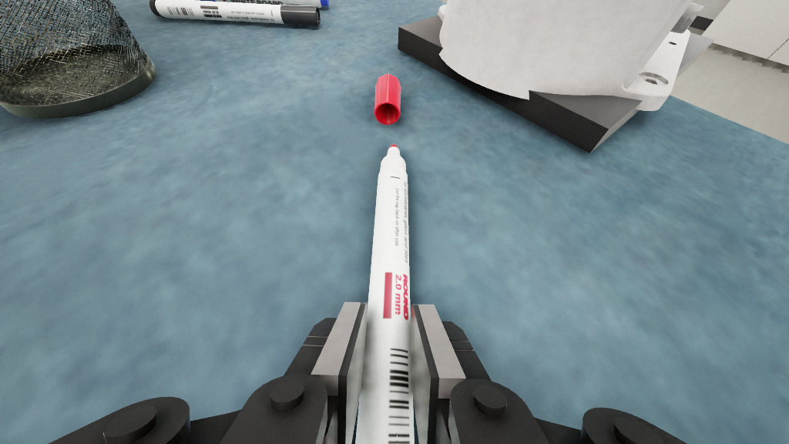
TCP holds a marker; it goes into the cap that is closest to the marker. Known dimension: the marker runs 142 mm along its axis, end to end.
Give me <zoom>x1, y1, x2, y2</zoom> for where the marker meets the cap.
<zoom>330, 70, 440, 180</zoom>
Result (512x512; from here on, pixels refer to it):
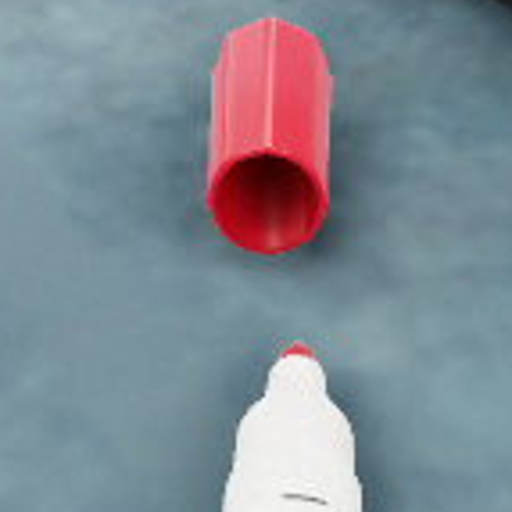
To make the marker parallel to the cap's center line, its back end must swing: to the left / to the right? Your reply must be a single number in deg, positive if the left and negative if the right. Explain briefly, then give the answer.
Leading end at (297, 347)
20 mm back along its center line: (294, 458)
If it were straight, that would be at (296, 463)
The difference has a component of 2.3 px to the left
At about 9.11 px/mm, that's 2.3 / 9.11 = 0.3 mm
Its back end leans asin(0.3 / 20) = 1° that way, so its leading end points to the right
So: -1
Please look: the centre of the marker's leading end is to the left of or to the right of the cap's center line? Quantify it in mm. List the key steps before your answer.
Leading end at (297, 347), cap at (267, 203)
Gap along the axis ≈ 24.4 mm
Pushed straight in, it lands at (299, 227)
Its miss has a component of 32.6 px to the right
Scale that way ≈ 7.71 px/mm
Offset = 32.6 / 7.71 = 4.2 mm
So: Right, 4.2 mm
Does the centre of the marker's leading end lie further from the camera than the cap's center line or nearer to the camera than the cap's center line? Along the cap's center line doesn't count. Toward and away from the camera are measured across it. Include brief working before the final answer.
Leading end at (297, 347), cap at (267, 203)
Gap along the axis ≈ 24.4 mm
Pushed straight in, it lands at (299, 227)
Its miss has a component of 23.2 px further from the camera
Scale that way ≈ 6.96 px/mm
Offset = 23.2 / 6.96 = 3.3 mm
So: Further
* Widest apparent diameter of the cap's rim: 104 px
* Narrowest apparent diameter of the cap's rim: 94 px
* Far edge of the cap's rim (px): (266, 249)
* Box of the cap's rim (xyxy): [215, 154, 318, 249]
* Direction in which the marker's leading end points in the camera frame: [0.02, -0.79, 0.62]
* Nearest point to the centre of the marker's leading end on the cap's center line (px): (262, 322)
